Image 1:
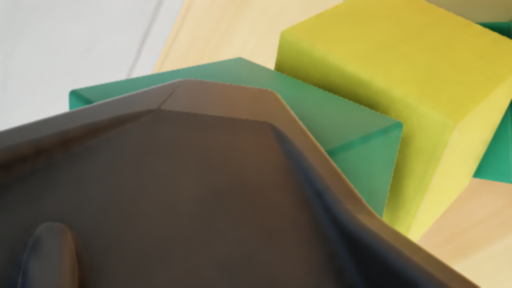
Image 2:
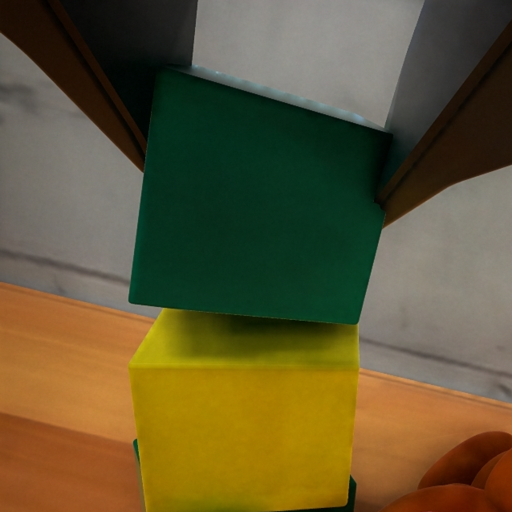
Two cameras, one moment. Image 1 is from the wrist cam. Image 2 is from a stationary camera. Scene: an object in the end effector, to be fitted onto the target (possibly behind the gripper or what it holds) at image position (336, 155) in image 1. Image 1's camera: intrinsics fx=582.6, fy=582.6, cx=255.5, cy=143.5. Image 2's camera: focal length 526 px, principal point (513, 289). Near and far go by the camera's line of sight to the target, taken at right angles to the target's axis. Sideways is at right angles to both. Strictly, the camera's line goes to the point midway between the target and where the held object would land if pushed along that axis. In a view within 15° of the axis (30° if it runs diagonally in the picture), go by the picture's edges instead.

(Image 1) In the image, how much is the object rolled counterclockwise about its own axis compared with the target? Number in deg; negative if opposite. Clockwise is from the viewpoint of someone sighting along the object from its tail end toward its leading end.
11

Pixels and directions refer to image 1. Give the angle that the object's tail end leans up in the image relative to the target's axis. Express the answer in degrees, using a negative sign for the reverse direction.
10

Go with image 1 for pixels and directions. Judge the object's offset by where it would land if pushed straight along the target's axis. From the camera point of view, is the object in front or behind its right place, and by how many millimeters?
Behind, 3 mm

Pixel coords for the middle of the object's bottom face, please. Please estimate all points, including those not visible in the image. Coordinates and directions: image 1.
(300, 176)

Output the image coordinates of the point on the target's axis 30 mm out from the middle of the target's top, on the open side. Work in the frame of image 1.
(190, 265)

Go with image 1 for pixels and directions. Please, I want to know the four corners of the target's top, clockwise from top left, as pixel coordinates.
(278, 28), (457, 123), (389, 273), (252, 177)

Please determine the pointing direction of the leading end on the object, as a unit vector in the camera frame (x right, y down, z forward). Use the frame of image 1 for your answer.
[0.70, -0.24, 0.67]

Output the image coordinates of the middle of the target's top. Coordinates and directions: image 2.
(264, 315)

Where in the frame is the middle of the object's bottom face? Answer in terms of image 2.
(248, 279)

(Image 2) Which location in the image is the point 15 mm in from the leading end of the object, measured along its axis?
(265, 188)

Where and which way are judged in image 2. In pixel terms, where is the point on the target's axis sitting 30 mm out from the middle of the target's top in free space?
(264, 126)

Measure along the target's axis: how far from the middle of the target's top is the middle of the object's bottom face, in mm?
5 mm

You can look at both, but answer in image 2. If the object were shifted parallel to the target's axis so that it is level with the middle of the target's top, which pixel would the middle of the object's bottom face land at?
(249, 308)

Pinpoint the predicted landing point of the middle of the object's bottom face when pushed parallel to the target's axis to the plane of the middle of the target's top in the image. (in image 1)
(321, 160)

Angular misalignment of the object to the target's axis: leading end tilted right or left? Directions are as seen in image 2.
Left

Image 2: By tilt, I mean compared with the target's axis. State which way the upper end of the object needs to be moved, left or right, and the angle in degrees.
Left, 9 degrees
